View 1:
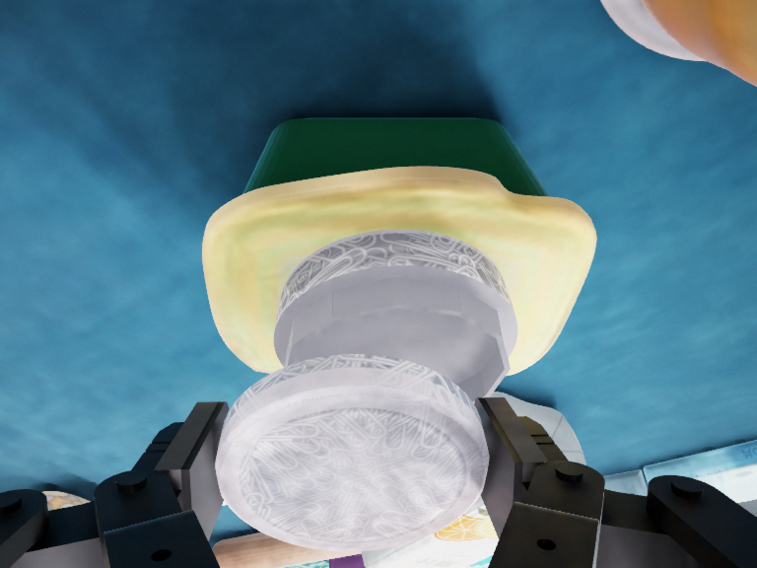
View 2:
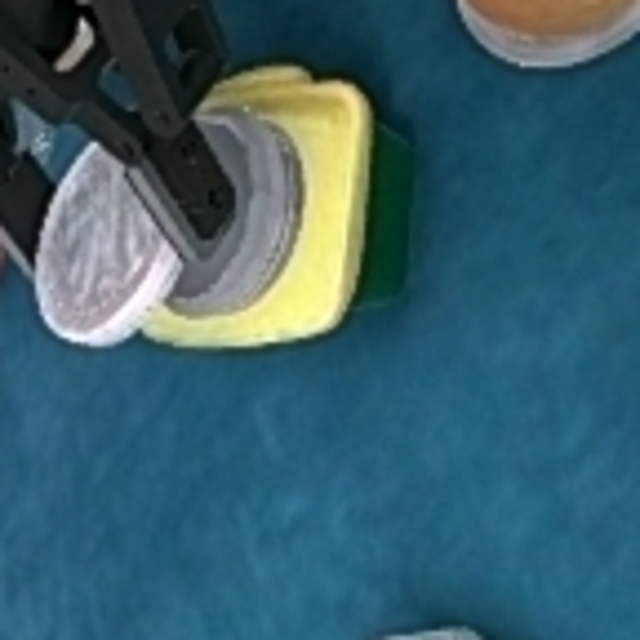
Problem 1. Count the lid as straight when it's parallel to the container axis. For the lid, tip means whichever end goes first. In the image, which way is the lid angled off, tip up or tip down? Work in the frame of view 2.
Tip down
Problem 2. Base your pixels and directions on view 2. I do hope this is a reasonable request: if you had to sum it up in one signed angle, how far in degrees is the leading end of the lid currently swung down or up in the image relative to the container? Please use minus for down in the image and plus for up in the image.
-12.4°
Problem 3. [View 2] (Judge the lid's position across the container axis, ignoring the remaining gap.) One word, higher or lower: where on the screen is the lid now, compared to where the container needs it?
lower
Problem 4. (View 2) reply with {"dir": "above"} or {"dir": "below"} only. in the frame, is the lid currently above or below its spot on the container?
{"dir": "below"}
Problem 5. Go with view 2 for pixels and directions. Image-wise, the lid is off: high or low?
Low
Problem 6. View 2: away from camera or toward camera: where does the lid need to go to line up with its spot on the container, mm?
toward camera, 9.6 mm
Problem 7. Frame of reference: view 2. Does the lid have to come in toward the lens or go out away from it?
in
